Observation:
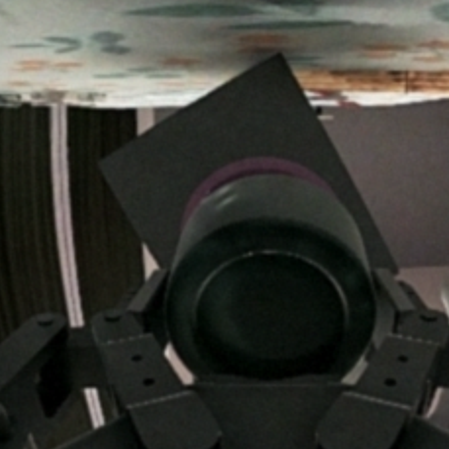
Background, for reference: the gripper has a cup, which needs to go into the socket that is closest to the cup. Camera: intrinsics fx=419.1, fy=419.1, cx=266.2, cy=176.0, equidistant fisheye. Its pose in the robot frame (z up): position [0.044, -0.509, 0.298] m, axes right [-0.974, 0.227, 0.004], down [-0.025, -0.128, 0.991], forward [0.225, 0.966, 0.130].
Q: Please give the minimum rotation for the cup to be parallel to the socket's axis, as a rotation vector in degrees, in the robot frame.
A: [0, 0, 0]
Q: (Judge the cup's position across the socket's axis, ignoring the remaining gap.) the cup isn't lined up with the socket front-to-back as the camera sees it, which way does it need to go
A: back, away from the camera
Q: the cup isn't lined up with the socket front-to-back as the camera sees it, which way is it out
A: forward, toward the camera
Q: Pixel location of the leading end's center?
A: x=270, y=268
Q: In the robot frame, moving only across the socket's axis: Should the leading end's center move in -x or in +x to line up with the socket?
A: +x
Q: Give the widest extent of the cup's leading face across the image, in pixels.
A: 188 px
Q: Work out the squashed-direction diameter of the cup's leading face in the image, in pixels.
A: 174 px
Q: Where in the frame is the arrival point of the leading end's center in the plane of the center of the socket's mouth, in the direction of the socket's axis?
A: x=271, y=234
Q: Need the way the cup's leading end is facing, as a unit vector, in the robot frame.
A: [0.21, 0.98, -0.01]
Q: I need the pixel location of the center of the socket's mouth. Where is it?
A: x=263, y=242
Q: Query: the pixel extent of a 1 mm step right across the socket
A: 1.9
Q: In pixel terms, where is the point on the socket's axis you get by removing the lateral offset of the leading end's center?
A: x=260, y=278
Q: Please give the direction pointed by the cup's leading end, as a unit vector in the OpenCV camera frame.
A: [0.01, -0.14, 0.99]
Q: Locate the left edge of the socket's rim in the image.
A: x=190, y=236
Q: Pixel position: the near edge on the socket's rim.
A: x=268, y=167
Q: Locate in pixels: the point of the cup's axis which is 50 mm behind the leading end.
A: x=270, y=327
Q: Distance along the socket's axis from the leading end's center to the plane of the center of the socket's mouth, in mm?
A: Unclear from this far: probably 38 to 61 mm. A closer look would settle it.
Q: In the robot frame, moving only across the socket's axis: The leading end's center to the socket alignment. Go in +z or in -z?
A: +z
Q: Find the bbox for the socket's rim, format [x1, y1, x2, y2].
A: [190, 167, 338, 309]
